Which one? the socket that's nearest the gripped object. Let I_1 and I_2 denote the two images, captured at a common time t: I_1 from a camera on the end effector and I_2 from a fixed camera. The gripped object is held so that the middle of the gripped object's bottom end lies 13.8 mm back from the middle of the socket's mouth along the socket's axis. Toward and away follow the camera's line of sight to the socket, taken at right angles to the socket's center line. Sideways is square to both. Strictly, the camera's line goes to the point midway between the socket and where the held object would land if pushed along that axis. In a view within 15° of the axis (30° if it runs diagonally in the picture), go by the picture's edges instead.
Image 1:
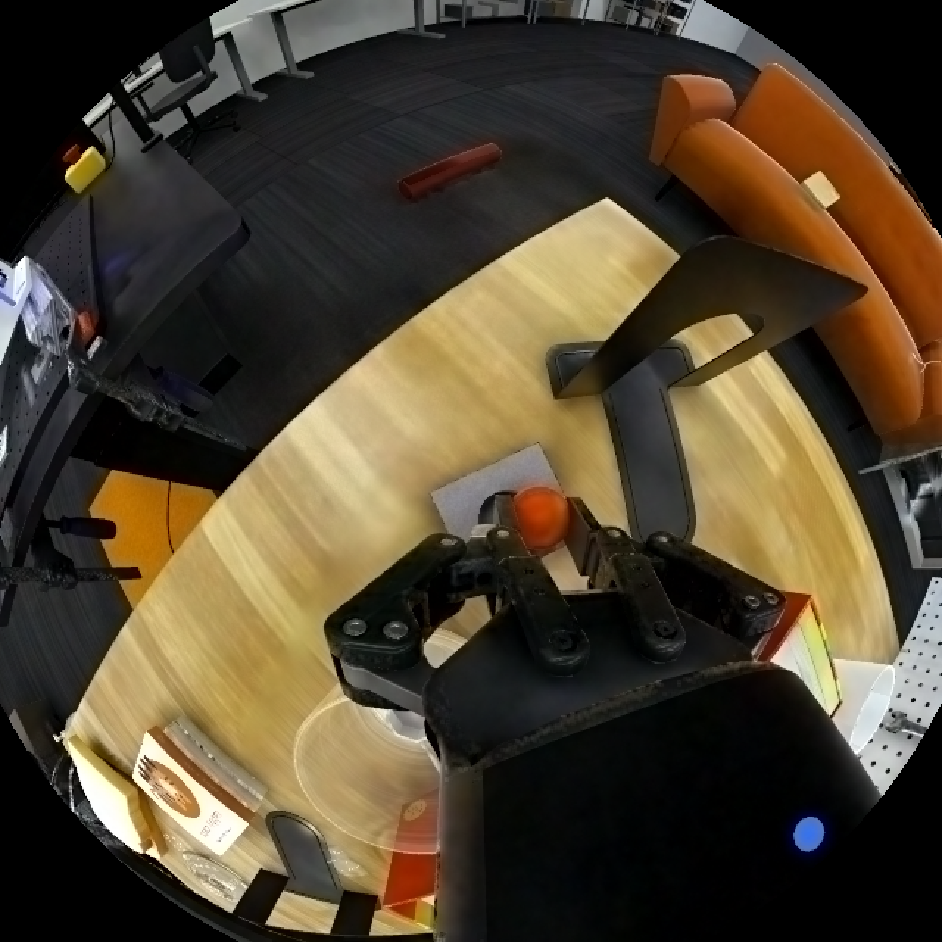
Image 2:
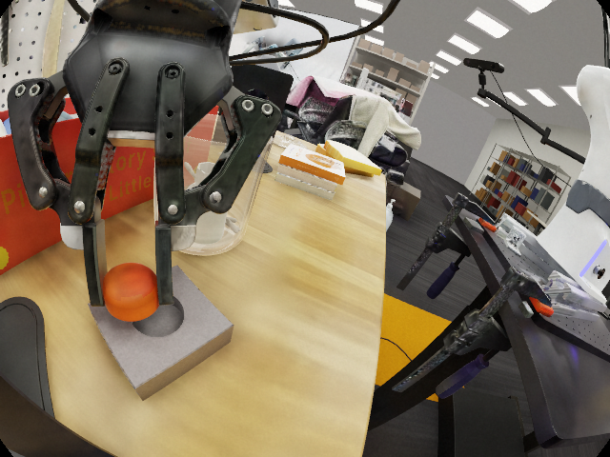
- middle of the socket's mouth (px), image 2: (156, 312)
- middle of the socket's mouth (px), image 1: (508, 519)
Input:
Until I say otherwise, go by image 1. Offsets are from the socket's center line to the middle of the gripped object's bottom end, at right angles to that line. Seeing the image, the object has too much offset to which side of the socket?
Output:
The right
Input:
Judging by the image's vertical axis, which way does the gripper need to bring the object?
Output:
Down
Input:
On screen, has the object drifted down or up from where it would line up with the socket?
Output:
Up
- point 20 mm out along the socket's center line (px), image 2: (153, 288)
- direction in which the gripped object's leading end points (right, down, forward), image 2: [-0.25, 0.87, 0.42]
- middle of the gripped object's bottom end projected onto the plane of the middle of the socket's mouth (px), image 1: (530, 517)
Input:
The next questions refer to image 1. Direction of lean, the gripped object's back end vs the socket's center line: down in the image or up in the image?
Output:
down
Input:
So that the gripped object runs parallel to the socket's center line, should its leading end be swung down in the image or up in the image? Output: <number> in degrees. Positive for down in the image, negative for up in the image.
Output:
+6.5
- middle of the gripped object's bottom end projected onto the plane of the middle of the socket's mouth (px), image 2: (136, 315)
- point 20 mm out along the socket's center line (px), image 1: (514, 519)
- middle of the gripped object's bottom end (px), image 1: (535, 516)
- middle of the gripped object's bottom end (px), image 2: (132, 299)
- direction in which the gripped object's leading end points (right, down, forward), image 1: [-0.05, 0.03, 1.00]
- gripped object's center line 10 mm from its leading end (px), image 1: (540, 518)
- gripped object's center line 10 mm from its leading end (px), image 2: (129, 284)
